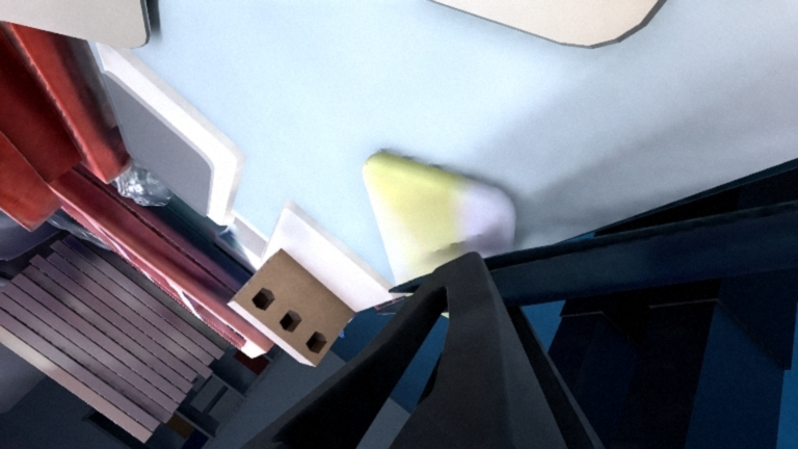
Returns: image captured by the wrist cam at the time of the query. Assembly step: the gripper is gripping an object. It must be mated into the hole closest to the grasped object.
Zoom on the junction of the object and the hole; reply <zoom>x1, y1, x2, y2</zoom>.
<zoom>240, 220, 460, 440</zoom>
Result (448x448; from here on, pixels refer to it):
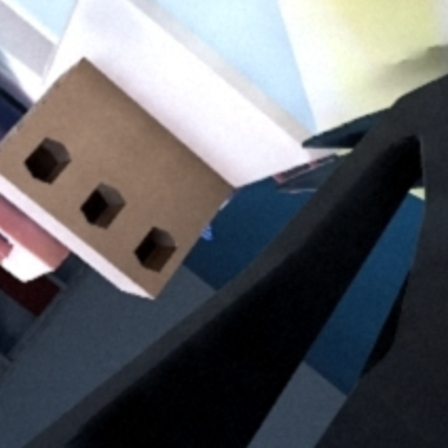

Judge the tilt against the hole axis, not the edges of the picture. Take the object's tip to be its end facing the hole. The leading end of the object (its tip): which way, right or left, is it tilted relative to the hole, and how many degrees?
Left, 12°

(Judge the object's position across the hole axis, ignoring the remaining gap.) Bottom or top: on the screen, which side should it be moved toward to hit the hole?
bottom

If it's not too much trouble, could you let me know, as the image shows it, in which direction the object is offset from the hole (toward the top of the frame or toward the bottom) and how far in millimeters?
Toward the top of the frame, 5 mm

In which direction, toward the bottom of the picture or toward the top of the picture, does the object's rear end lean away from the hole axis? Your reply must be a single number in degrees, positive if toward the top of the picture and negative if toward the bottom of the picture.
3

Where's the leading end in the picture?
[291, 165]

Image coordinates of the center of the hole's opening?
[103, 206]

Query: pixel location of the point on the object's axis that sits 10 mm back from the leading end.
[328, 159]

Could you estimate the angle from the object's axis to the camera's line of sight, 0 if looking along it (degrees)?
38 deg

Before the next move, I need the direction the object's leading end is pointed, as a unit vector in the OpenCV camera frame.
[-0.64, 0.24, 0.73]

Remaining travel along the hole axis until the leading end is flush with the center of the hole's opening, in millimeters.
Can't tell exactly when looking along the axis: probably 137 to 166 mm. A look from the side would settle it.

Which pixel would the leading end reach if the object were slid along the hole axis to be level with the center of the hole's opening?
[101, 191]

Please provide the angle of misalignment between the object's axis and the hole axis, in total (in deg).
12 deg
